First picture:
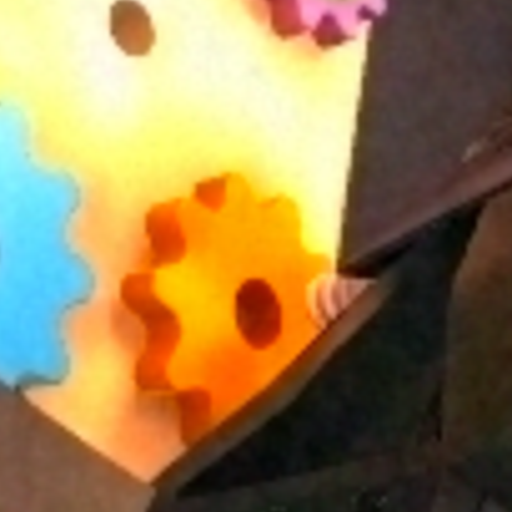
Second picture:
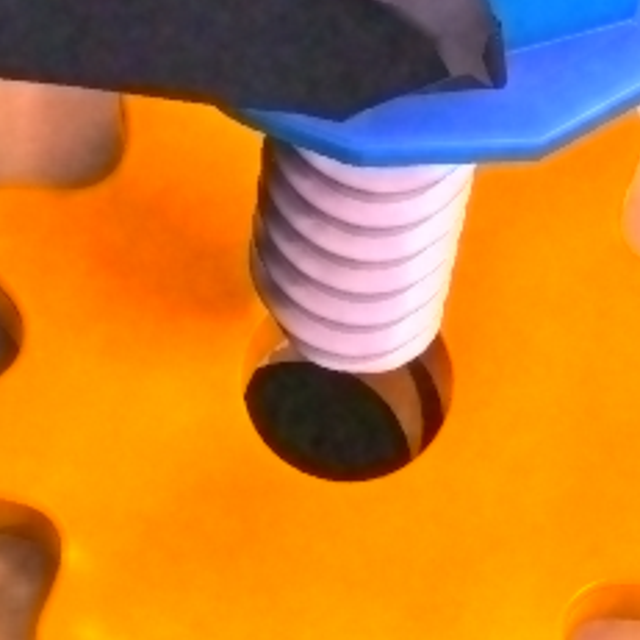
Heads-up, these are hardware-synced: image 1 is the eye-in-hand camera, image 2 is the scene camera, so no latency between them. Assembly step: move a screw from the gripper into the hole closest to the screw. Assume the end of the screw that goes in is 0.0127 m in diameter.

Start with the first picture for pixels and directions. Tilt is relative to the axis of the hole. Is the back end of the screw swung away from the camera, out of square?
No
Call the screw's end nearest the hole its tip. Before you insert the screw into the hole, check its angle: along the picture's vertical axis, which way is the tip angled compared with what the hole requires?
Down
